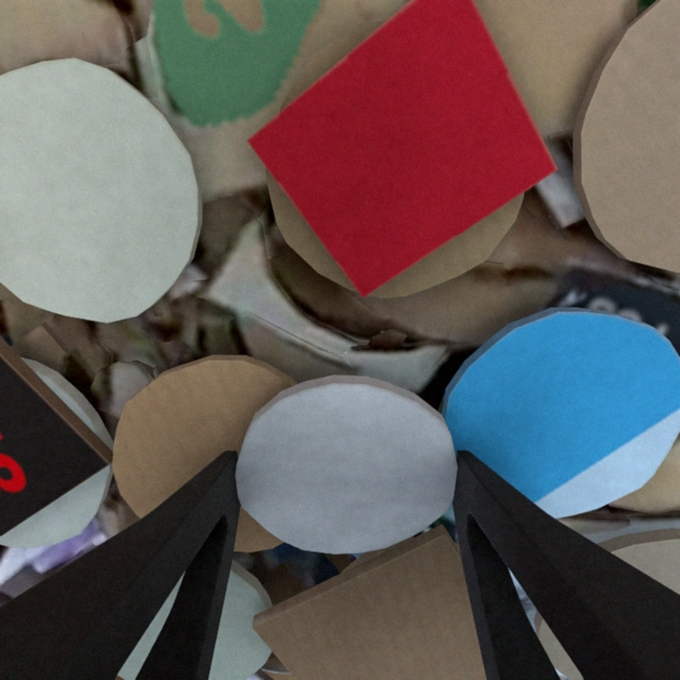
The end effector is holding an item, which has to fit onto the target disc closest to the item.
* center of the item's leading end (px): x=346, y=469
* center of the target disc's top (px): x=223, y=465
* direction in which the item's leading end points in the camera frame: [-0.02, -0.43, 0.90]
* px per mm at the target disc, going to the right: 3.9
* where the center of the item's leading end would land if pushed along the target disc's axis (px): x=346, y=461
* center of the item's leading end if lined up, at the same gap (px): x=220, y=473
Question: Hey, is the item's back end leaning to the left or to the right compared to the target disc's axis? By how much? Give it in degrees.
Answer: 2° right
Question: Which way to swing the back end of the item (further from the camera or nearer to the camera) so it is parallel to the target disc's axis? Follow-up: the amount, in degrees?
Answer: 6° nearer
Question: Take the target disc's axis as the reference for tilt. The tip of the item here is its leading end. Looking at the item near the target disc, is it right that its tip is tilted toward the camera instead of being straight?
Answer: Yes
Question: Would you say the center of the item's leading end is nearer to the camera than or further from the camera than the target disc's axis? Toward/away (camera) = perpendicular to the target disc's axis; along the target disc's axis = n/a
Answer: nearer
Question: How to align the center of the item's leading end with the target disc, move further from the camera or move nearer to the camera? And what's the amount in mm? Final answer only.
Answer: 7.4 mm further
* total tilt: 7°
